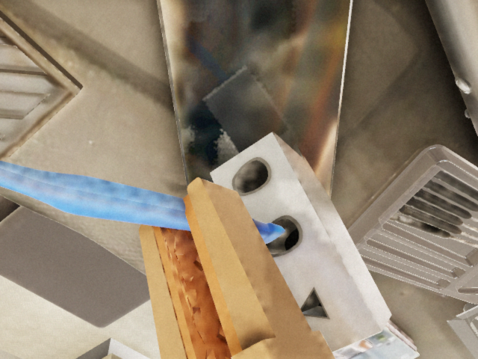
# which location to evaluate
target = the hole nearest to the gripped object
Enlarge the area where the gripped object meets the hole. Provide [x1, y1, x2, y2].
[210, 200, 310, 300]
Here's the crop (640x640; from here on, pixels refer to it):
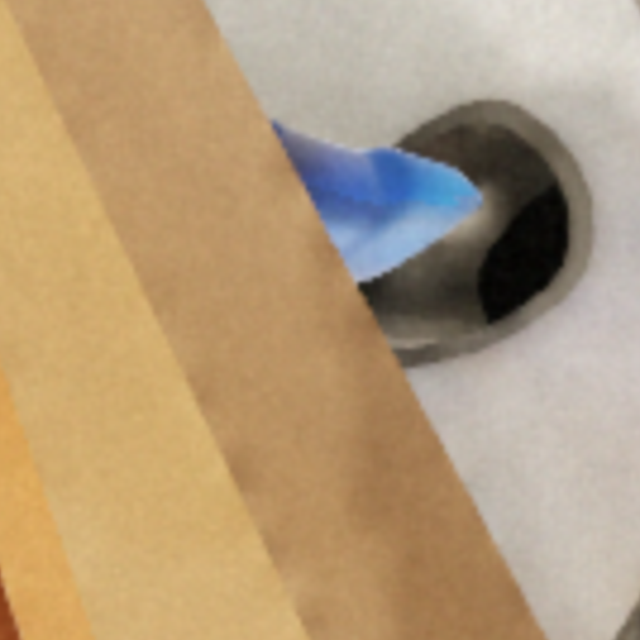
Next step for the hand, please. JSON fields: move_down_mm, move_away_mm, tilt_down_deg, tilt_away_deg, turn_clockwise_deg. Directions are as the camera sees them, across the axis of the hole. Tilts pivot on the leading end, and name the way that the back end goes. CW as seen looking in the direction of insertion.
{"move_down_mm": 0.1, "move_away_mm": -0.5, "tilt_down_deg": 0, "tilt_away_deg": -11, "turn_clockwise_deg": 0}
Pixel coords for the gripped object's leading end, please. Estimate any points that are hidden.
(425, 231)
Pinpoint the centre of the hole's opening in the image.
(447, 237)
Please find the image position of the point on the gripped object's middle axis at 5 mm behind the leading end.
(372, 220)
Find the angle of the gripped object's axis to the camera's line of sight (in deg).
31.5
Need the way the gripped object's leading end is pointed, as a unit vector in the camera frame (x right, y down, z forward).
[0.60, 0.22, 0.77]
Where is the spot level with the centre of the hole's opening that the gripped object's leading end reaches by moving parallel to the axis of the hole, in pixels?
(438, 233)
